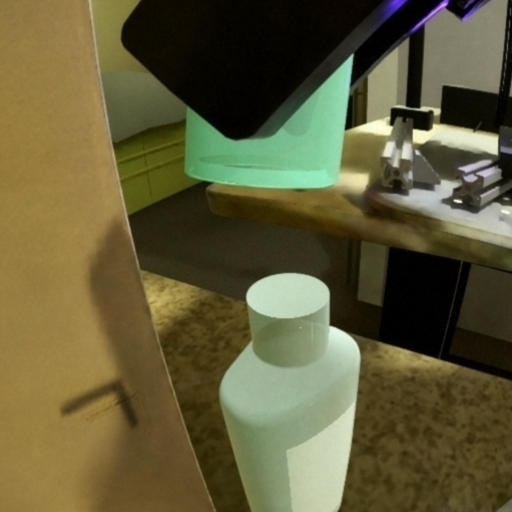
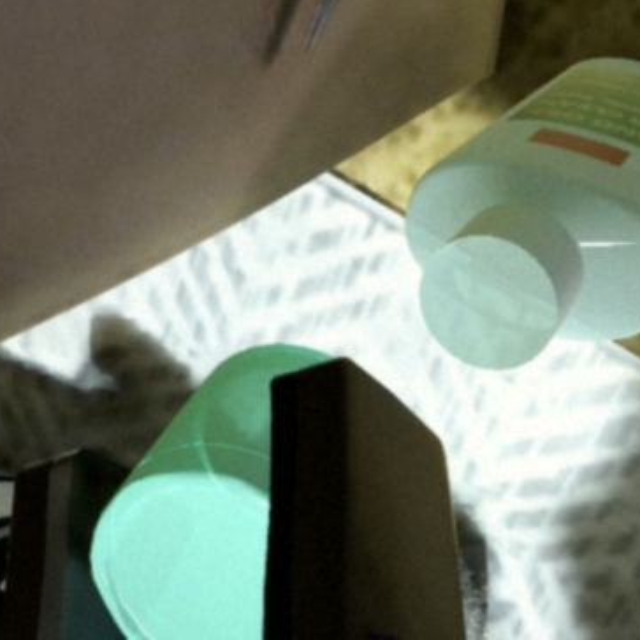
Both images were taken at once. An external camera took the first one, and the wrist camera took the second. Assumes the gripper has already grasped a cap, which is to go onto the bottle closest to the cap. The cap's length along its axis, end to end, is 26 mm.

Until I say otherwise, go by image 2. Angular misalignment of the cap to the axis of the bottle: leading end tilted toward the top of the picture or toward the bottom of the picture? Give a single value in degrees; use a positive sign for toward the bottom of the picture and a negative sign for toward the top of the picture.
-1
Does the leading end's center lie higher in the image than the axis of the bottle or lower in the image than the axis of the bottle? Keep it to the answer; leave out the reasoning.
Lower
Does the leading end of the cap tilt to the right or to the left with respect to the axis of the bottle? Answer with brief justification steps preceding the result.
Leading end at [293, 438]
20 mm back along its center line: [231, 548]
If it were straight, that would be at [196, 538]
The difference has a component of 34.2 px to the right
At about 9.98 px/mm, that's 34.2 / 9.98 = 3.4 mm
Its tail end leans asin(3.4 / 20) = 10° that way, so its leading end points to the left
Answer: Left
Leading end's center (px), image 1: [261, 175]
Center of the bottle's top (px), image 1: [288, 293]
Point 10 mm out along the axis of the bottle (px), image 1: [286, 250]
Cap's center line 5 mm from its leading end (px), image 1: [263, 141]
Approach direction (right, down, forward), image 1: [0.01, 0.82, 0.57]
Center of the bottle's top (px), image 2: [486, 304]
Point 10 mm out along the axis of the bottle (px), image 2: [460, 335]
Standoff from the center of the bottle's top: 29.0 mm
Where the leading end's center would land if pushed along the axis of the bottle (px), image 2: [394, 334]
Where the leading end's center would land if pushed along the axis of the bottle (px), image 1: [271, 332]
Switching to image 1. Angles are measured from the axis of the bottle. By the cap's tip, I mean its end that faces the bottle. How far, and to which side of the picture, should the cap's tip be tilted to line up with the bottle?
7° to the right
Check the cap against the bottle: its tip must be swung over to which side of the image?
Right
